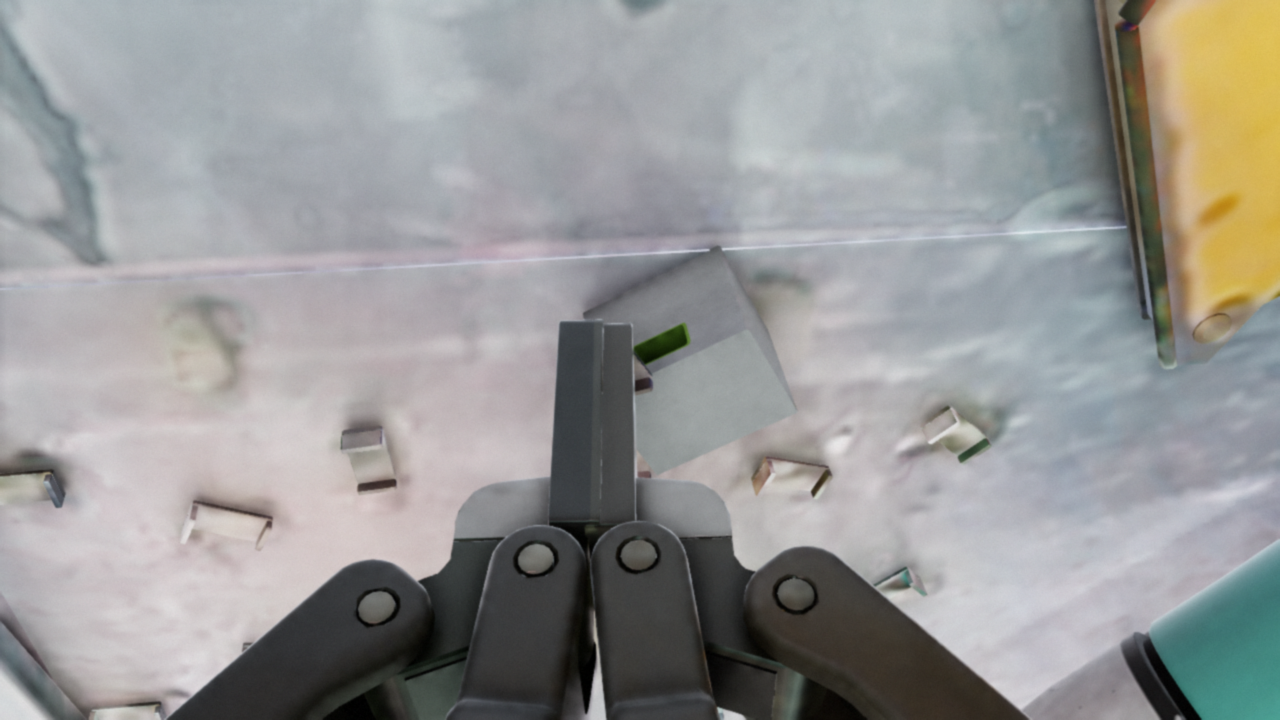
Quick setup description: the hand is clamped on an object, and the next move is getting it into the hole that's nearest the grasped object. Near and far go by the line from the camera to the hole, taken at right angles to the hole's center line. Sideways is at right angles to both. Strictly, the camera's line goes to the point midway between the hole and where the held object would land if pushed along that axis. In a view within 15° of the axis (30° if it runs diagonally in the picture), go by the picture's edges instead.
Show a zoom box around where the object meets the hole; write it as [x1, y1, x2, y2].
[500, 270, 770, 540]
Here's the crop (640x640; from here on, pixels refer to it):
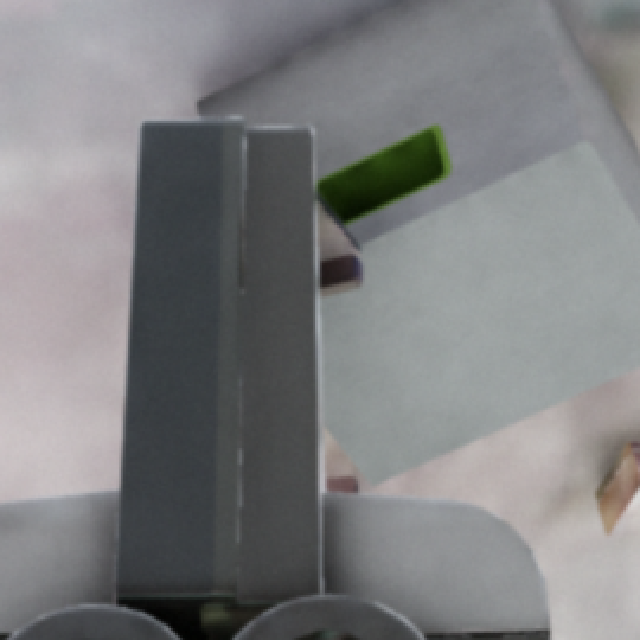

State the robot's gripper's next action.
Swing the object's tail end 8° away from the camera, pivoting on its leading end. Twist it 13° counterclockwise, as seen from its tail end. Shift the object 8.2 mm right and 6.6 mm away from the camera. Then slide it straight in.

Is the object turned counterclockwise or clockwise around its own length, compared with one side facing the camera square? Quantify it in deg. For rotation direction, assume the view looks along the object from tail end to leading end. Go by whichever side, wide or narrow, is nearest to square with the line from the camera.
clockwise, 32°
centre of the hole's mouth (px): (380, 179)
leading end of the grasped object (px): (312, 279)
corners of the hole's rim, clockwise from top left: (316, 183), (433, 128), (446, 175), (326, 231)
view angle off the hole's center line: 49°
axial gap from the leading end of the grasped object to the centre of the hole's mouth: 1.8 mm
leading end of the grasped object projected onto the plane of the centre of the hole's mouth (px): (323, 295)
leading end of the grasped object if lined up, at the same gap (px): (369, 163)
